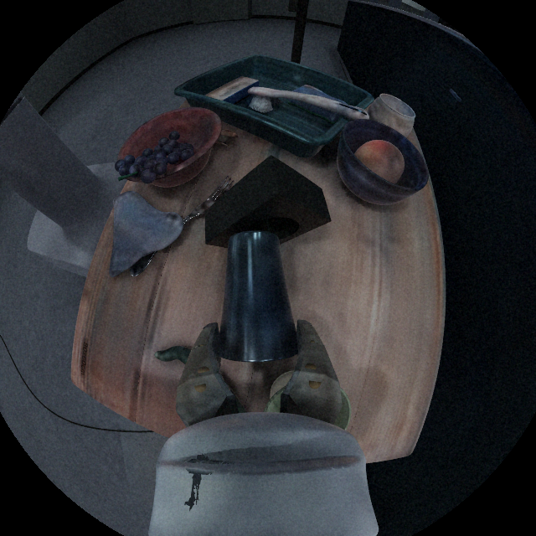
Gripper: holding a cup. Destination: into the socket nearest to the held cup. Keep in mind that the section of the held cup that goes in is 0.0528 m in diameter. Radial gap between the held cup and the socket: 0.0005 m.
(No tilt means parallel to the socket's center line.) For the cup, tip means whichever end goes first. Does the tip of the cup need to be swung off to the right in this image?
No.
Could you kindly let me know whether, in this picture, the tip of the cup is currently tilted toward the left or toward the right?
The tip is tilted toward the right.
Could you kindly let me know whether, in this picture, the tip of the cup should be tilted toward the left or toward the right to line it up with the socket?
The tip should be tilted toward the left.
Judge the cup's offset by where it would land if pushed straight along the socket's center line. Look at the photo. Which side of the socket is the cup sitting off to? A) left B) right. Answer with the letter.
A
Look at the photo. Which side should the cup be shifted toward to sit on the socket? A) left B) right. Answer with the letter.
B
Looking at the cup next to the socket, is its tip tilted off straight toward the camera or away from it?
Its tip is tilted off toward the camera.
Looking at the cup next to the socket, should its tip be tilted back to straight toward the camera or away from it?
Its tip should be tilted back away from the camera.
